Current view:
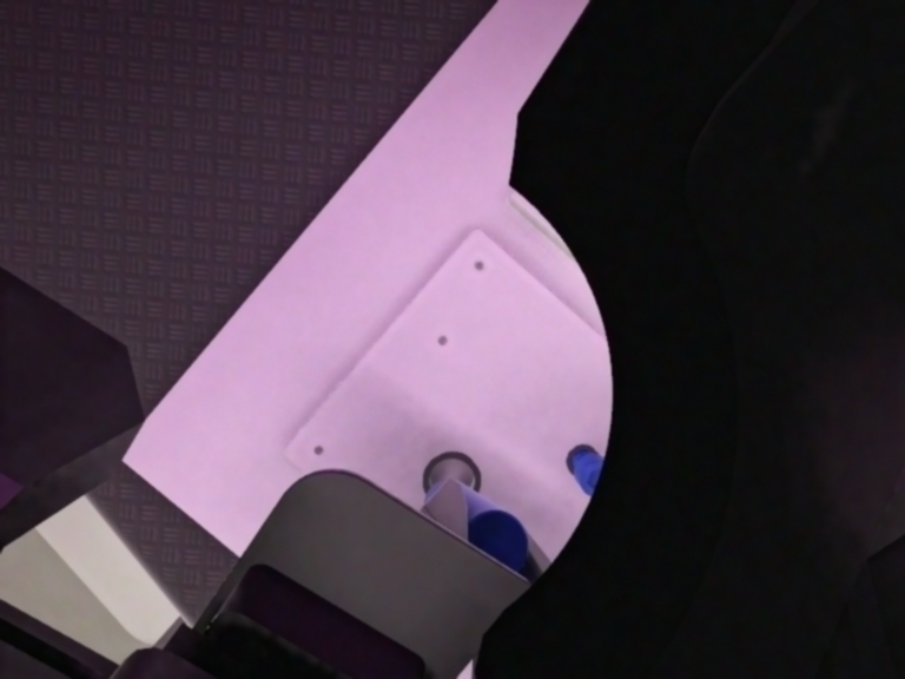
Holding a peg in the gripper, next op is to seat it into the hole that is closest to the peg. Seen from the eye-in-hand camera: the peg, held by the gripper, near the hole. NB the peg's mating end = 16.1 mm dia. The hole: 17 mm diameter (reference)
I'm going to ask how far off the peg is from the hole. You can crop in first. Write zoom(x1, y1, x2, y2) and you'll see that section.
zoom(350, 430, 590, 670)
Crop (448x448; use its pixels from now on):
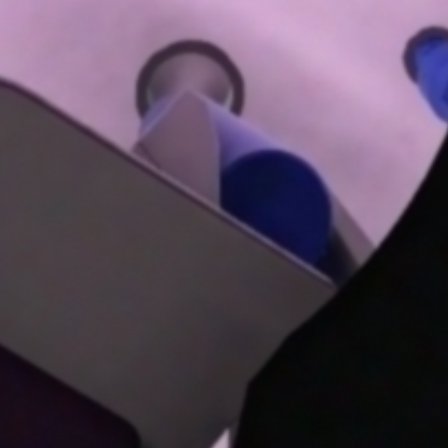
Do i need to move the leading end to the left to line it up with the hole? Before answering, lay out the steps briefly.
Leading end at [183, 139], hole at [189, 95]
Gap along the axis ≈ 23.4 mm
Pushed straight in, it lands at [184, 89]
Its miss has a component of 5.8 px to the left
Scale that way ≈ 5.01 px/mm
Offset = 5.8 / 5.01 = 1.2 mm
=> no
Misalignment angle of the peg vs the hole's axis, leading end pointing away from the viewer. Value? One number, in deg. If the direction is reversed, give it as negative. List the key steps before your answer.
Leading end at [183, 139]
30 mm back along its center line: [226, 180]
If it were straight, that would be at [181, 229]
The difference has a component of 44.3 px toward the viewer
At about 7.03 px/mm, that's 44.3 / 7.03 = 6.3 mm
Its rear end leans asin(6.3 / 30) = 12° that way, so its leading end points away from the viewer
=> 12
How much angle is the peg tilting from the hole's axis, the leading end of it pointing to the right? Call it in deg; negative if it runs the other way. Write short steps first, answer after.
Leading end at [183, 139]
30 mm back along its center line: [226, 180]
If it were straight, that would be at [181, 229]
The difference has a component of 44.7 px to the right
At about 7.2 px/mm, that's 44.7 / 7.2 = 6.2 mm
Its rear end leans asin(6.2 / 30) = 12° that way, so its leading end points to the left
=> -12
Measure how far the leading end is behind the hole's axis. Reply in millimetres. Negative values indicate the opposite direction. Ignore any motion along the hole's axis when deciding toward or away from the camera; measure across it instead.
-1.1
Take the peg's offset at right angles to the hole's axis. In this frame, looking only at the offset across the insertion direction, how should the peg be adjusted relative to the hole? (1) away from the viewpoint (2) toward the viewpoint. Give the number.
1
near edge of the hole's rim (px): [190, 52]
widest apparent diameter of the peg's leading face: 98 px
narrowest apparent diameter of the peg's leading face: 90 px
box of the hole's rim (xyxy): [147, 53, 232, 137]
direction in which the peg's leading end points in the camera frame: [-0.21, 0.15, 0.97]
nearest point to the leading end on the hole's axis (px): [189, 145]
